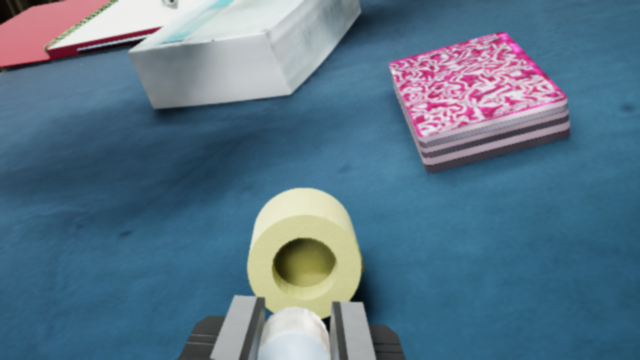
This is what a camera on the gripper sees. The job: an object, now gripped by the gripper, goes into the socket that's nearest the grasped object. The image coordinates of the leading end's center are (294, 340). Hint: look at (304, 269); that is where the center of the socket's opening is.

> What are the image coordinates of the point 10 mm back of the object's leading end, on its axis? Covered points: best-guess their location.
(293, 355)

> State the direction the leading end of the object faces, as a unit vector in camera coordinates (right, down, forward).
[-0.02, -0.11, 0.99]

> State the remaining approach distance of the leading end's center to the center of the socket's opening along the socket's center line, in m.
0.0422 m

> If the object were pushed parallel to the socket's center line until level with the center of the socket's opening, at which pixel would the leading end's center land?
(294, 274)

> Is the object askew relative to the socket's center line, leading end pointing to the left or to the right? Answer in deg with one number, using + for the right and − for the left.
+1

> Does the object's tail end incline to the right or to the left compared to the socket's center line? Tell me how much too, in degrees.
1° left

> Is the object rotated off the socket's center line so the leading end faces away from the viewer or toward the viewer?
Away

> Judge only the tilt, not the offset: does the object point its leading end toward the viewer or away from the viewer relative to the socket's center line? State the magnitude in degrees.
7° away

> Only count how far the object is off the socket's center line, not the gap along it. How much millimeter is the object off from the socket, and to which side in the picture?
3.1 mm to the left

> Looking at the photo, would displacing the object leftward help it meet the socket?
No

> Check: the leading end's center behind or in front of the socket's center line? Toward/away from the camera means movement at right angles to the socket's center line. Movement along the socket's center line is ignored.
Behind

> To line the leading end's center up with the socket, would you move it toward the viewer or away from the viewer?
Toward
